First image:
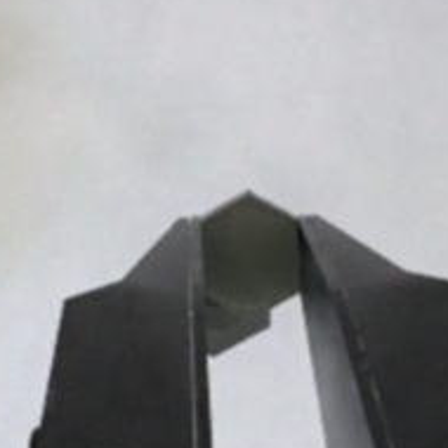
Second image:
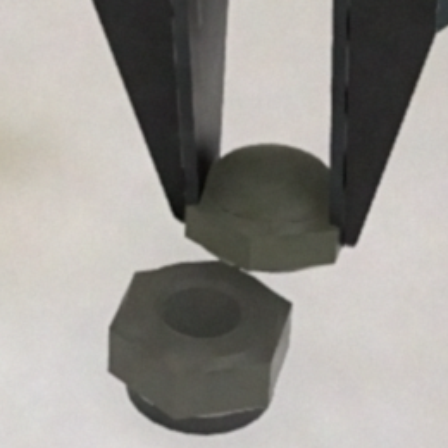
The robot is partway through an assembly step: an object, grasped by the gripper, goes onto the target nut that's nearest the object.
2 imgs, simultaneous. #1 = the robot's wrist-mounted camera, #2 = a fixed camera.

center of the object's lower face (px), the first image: [247, 250]
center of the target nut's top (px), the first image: [214, 299]
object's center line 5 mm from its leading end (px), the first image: [250, 259]
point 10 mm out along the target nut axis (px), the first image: [219, 332]
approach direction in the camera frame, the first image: [0.02, -0.27, 0.96]
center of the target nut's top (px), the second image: [202, 307]
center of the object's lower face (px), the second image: [268, 237]
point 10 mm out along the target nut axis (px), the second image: [208, 212]
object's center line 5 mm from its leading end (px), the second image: [272, 186]
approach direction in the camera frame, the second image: [0.01, 0.83, 0.56]
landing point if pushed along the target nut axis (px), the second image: [266, 265]
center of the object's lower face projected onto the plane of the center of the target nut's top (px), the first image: [245, 242]
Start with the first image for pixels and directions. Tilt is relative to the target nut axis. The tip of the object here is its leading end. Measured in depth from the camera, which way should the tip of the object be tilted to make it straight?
Toward the camera
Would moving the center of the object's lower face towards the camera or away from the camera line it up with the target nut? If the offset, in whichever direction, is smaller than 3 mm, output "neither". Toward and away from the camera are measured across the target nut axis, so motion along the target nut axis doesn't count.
away
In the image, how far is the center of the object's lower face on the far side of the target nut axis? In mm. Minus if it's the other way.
-6.6
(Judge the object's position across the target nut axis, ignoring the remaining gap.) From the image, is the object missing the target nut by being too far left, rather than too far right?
No
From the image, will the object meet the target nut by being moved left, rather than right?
Yes
